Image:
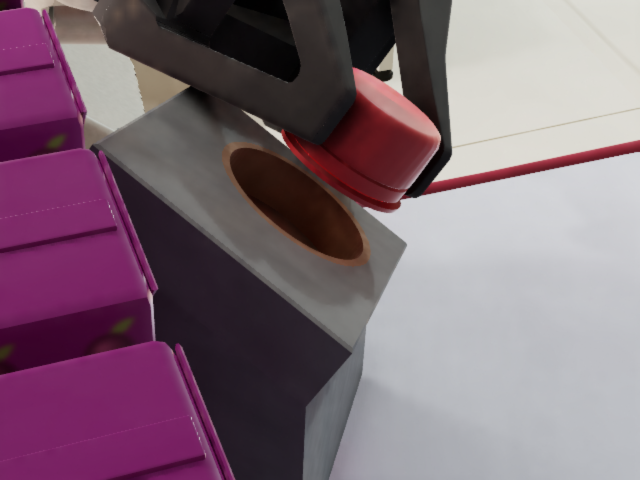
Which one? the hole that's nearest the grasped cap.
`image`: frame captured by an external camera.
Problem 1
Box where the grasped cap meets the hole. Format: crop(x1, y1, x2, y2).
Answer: crop(160, 60, 450, 350)
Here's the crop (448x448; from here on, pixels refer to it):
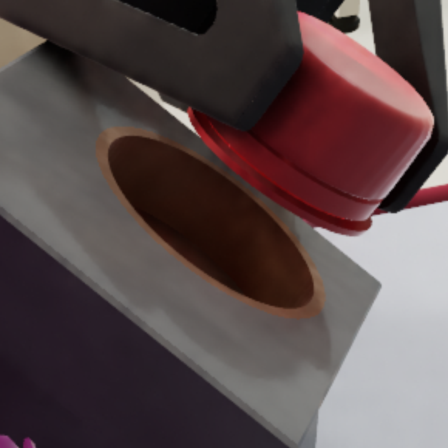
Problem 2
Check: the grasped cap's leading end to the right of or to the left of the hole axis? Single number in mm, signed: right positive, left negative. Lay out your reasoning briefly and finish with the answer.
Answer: Leading end at (276, 170), hole at (212, 220)
Gap along the axis ≈ 12.6 mm
Pushed straight in, it lands at (227, 231)
Its miss has a component of 18.5 px right
Scale that way ≈ 6.56 px/mm
Offset = 18.5 / 6.56 = 2.8 mm
=> +2.8
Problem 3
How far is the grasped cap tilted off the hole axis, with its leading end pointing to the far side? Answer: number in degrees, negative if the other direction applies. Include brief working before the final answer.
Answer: If it were straight, the grasped cap would be seen about 72° from end-on
It's seen about 75° from end-on
Its rear end leans 75 - 72 = 3° to the far side, so its leading end points to the near side
=> -3
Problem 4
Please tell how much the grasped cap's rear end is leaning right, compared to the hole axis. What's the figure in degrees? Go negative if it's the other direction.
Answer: -3
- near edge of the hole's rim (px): (182, 256)
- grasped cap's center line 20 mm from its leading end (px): (353, 64)
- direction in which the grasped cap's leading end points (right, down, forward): [-0.56, 0.77, 0.31]
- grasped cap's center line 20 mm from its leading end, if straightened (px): (357, 69)
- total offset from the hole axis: 2.8 mm
